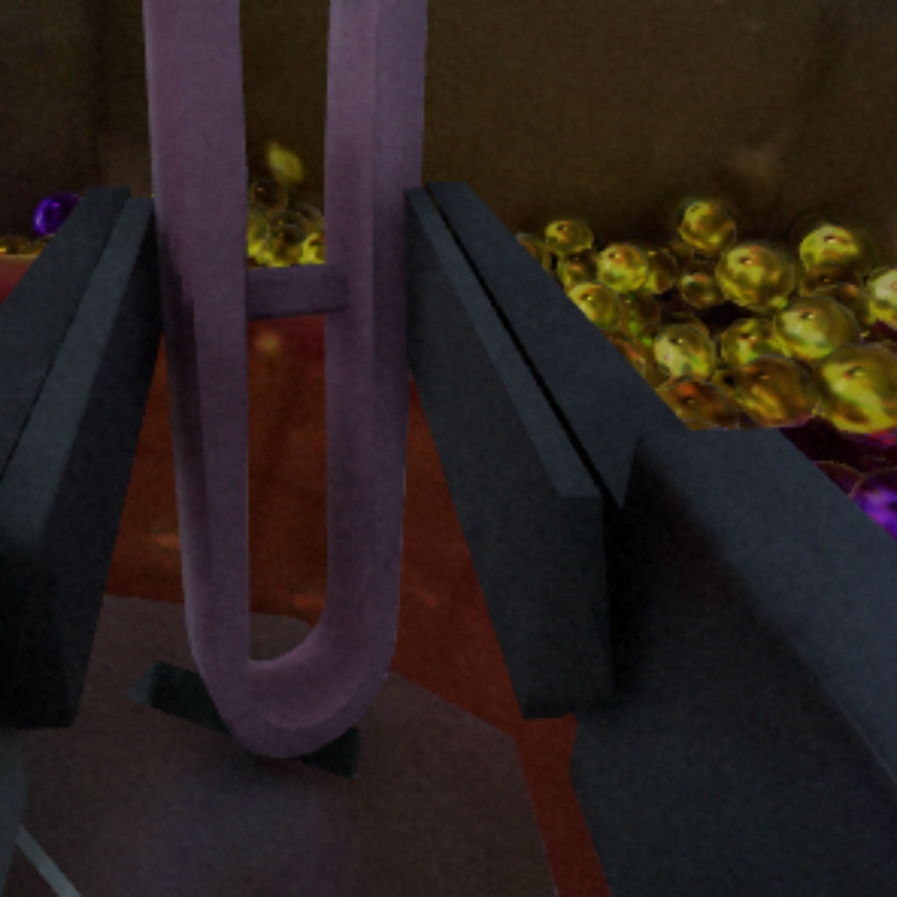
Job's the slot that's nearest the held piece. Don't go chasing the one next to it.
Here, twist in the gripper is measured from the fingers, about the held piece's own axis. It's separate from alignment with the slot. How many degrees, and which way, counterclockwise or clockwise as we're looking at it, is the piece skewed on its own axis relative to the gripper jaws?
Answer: 22 degrees counterclockwise
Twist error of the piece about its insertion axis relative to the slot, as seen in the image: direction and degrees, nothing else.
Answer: counterclockwise 36°
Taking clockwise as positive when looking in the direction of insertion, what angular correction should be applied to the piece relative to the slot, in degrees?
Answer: 36°
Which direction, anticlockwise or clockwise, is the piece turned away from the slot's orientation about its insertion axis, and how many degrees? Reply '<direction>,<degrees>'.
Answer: anticlockwise,36
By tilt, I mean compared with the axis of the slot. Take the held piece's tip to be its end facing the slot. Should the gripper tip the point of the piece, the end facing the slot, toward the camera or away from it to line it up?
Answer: Toward the camera
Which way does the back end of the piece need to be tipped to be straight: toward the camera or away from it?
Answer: The back end needs to be tipped away from the camera.
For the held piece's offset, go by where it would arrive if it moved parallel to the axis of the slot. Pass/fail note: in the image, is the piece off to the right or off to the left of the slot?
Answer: Off to the right
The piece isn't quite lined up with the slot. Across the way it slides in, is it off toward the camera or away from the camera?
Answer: toward
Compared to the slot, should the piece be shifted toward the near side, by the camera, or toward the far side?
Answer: Toward the far side, 2.7 mm.
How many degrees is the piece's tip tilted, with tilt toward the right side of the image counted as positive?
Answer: 12°
